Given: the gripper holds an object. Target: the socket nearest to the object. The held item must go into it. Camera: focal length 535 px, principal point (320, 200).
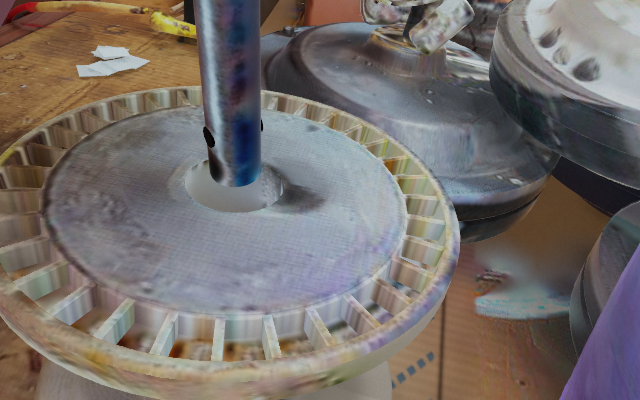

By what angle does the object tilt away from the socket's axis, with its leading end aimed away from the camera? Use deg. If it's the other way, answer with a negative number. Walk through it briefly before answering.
Leading end at (235, 170)
30 mm back along its center line: (230, 74)
If it were straight, that would be at (241, 66)
The difference has a component of 7.3 px closer to the camera
At about 1.69 px/mm, that's 7.3 / 1.69 = 4.3 mm
Its rear end leans asin(4.3 / 30) = 8° that way, so its leading end points farther from the camera
=> 8

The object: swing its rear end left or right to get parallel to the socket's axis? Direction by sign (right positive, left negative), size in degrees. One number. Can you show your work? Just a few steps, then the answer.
Leading end at (235, 170)
30 mm back along its center line: (230, 74)
If it were straight, that would be at (241, 66)
The difference has a component of 10.3 px left
At about 4.27 px/mm, that's 10.3 / 4.27 = 2.4 mm
Its rear end leans asin(2.4 / 30) = 5° that way, so its leading end points right
=> 5
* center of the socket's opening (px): (234, 182)
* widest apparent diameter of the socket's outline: 100 px
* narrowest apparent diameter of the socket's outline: 56 px
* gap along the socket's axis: 4.3 mm
